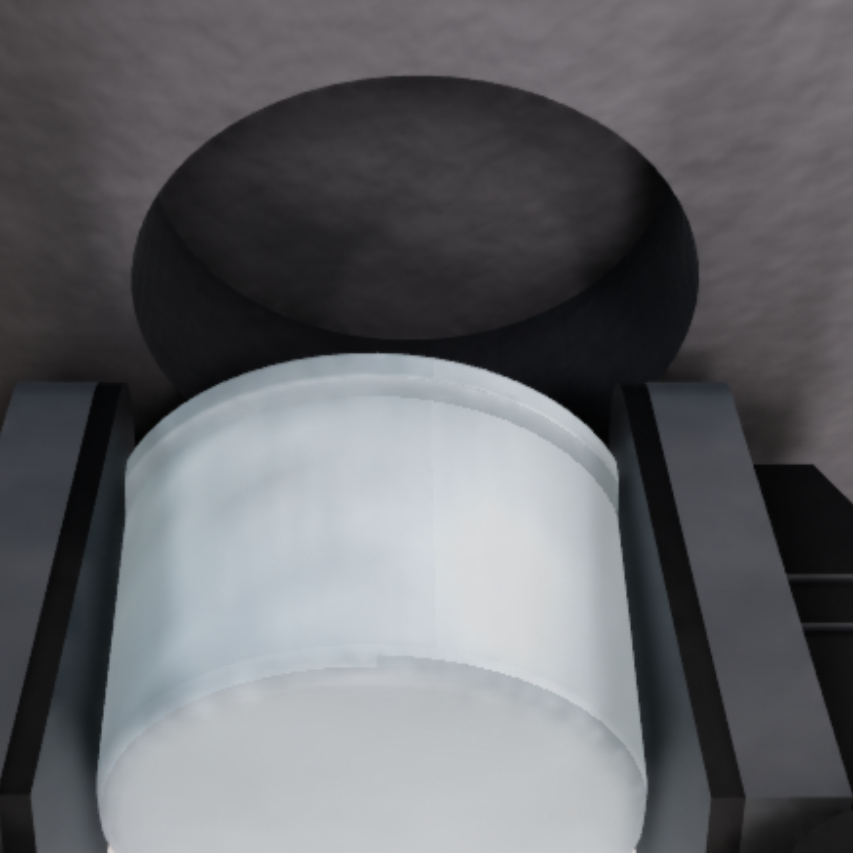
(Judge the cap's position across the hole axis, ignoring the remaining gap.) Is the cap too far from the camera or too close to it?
Too far from the camera, by 16.9 mm.

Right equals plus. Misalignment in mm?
-2.8 mm
